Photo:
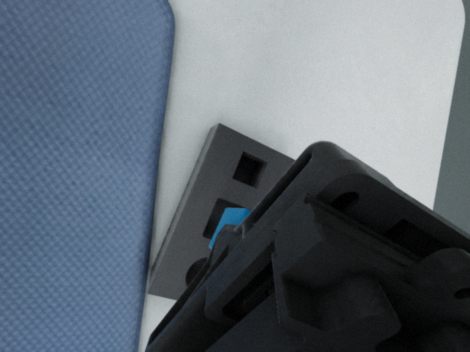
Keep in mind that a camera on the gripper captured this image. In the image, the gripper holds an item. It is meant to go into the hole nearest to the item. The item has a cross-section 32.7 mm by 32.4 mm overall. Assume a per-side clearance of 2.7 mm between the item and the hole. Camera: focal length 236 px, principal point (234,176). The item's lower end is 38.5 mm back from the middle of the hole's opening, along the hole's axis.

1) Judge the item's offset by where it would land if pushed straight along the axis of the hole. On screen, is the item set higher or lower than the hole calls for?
higher

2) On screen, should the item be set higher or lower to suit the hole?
lower

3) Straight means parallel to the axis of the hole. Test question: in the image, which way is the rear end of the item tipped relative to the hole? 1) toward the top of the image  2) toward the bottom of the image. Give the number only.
1

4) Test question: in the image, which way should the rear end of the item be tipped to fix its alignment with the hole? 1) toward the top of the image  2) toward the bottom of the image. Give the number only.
2

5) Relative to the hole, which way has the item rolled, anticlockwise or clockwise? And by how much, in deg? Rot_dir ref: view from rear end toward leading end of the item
Clockwise, 6 degrees

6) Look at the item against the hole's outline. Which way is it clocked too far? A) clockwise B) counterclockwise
A
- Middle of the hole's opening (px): (228,223)
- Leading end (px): (235,235)
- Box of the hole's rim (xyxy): [201, 197, 254, 248]
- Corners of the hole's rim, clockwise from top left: (217,197), (254,211), (238,248), (201,236)
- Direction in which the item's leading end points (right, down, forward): [-0.33, 0.13, 0.93]
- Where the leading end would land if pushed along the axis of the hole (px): (223,221)
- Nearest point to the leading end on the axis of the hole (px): (241,237)
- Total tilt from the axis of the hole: 12 degrees
